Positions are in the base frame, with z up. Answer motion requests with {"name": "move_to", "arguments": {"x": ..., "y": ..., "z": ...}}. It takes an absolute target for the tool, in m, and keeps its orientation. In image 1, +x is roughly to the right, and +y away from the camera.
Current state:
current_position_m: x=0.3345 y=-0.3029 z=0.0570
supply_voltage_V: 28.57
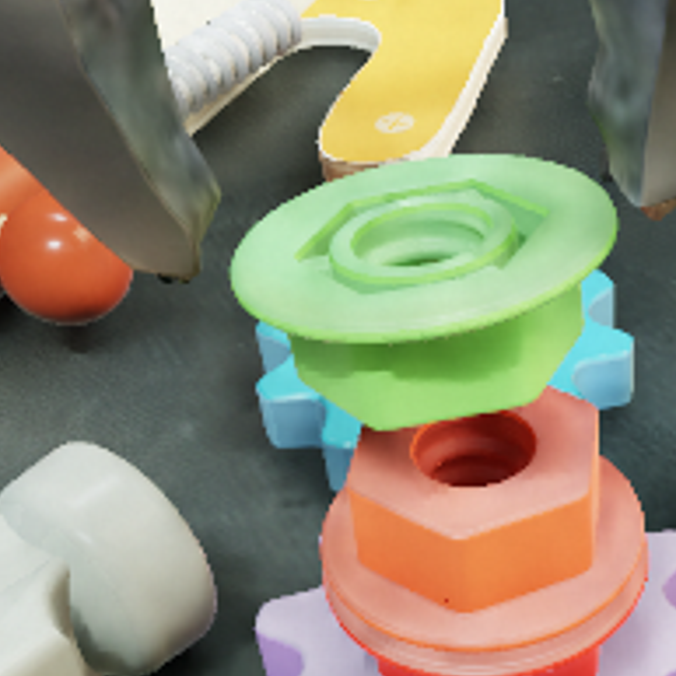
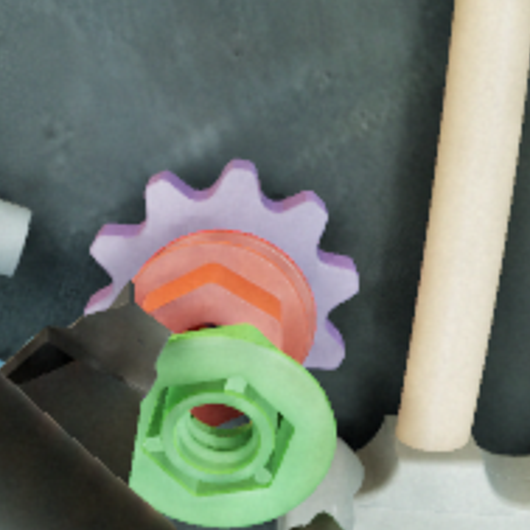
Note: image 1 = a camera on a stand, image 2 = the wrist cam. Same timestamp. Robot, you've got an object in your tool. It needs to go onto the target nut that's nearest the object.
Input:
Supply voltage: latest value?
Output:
28.57 V
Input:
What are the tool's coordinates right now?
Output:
x=0.3345 y=-0.3029 z=0.0570
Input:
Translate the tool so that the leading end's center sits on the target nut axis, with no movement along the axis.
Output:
{"name": "move_to", "arguments": {"x": 0.3369, "y": -0.3012, "z": 0.0570}}
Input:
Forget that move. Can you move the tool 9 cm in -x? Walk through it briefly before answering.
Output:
Now at x=0.3345 y=-0.3029 z=0.0570
Move by x=-0.0900 y=0.0000 z=0.0000
x: 0.3345 - 0.0900 = 0.2445
y: -0.3029 + 0.0000 = -0.3029
z: 0.0570 + 0.0000 = 0.0570
So: {"name": "move_to", "arguments": {"x": 0.2445, "y": -0.3029, "z": 0.0570}}
